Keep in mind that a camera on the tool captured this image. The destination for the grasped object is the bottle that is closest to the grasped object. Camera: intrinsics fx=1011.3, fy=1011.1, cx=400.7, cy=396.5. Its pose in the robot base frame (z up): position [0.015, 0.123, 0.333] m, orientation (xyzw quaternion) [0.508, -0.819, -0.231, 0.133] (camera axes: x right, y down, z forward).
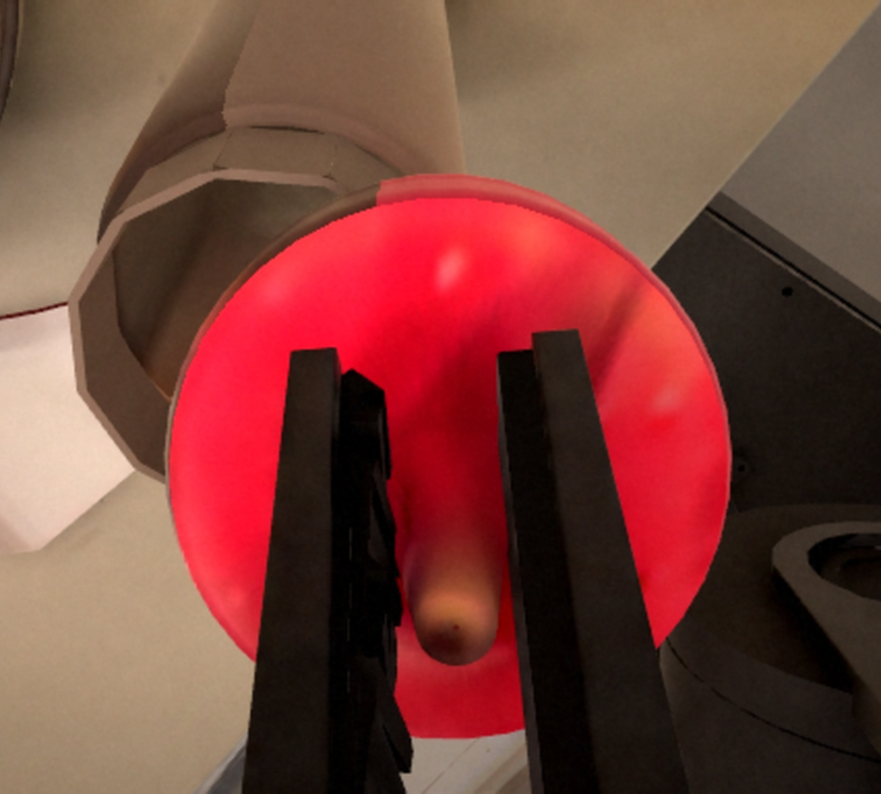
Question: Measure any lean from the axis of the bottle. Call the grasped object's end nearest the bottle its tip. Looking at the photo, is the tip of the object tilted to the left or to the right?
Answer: To the right.

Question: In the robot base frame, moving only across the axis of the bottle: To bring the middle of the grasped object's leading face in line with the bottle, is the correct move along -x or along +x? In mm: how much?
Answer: +x, 10.6 mm

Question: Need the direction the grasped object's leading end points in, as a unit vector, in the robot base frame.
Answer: [-0.33, 0.14, -0.93]

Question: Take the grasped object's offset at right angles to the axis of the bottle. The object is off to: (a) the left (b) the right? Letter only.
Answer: b

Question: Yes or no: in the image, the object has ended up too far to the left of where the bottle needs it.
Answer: No

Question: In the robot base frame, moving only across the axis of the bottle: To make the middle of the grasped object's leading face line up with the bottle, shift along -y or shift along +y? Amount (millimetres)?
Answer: +y, 20.5 mm

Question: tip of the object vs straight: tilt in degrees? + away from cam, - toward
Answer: +21°

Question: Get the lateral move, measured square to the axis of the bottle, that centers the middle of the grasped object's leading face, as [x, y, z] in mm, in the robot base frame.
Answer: [10.6, 20.5, 0.0]
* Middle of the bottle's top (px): (270, 362)
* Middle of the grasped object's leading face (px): (442, 429)
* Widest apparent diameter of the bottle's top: 405 px
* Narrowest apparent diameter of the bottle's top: 347 px
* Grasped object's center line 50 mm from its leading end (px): (446, 568)
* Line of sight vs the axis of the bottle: 30°
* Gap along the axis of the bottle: 16.2 mm
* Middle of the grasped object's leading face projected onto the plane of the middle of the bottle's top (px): (439, 364)
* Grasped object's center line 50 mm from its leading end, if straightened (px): (453, 769)
